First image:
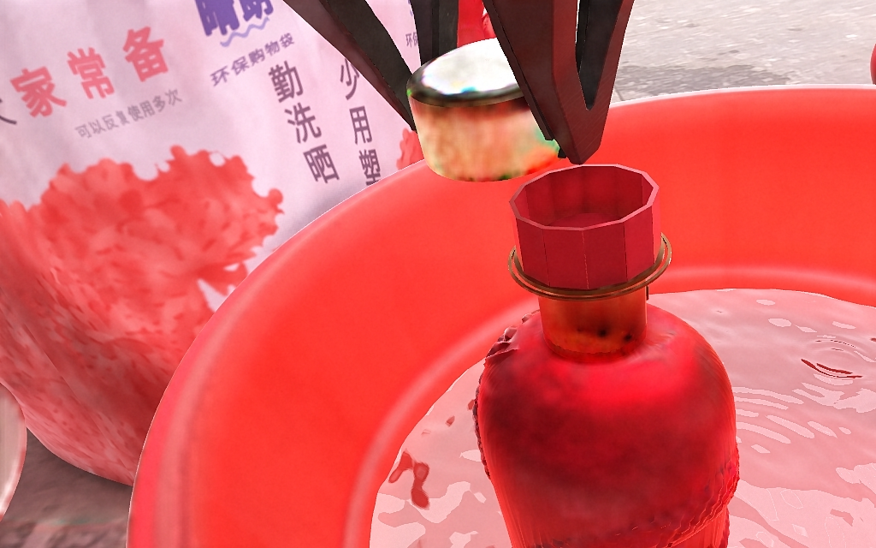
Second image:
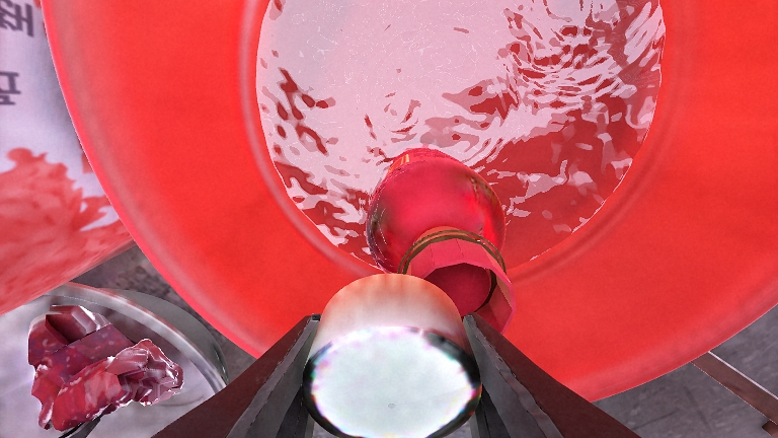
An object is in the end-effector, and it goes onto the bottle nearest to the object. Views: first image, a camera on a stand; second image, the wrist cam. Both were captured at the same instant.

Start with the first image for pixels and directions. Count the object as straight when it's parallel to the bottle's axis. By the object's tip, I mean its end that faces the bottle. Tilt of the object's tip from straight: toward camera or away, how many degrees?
Away, 4°
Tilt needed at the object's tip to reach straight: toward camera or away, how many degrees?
Toward, 4°
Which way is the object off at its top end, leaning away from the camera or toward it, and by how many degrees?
Toward the camera, 4°
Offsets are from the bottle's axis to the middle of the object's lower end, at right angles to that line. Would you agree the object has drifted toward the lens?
No
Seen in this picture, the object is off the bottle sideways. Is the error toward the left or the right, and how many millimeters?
Toward the left, 20.1 mm
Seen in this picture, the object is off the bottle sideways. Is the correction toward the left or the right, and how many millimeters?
Toward the right, 20.1 mm
